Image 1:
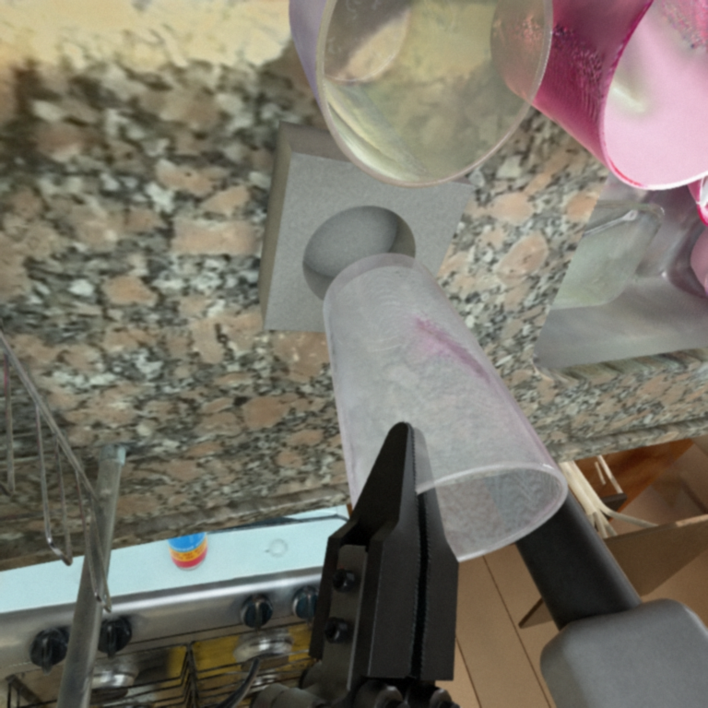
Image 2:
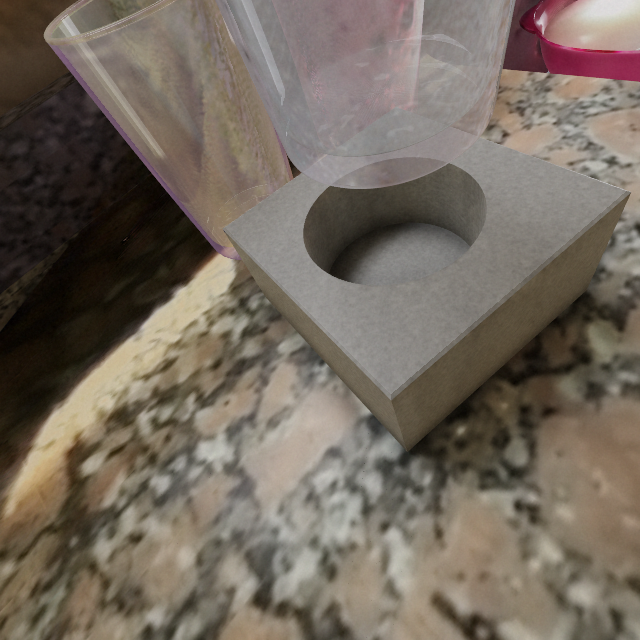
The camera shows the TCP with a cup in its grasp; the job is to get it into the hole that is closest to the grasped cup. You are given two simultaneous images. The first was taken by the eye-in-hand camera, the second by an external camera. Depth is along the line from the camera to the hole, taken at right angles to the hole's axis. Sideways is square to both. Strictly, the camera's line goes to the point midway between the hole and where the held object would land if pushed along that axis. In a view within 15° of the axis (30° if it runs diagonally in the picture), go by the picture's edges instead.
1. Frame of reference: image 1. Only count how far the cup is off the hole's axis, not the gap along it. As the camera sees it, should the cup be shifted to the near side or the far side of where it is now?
the near side
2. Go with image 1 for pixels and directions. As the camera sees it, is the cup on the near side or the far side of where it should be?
the far side
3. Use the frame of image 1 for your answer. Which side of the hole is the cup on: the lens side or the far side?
the far side
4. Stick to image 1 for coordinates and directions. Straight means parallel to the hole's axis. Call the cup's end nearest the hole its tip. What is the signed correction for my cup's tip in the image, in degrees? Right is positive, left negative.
-3°
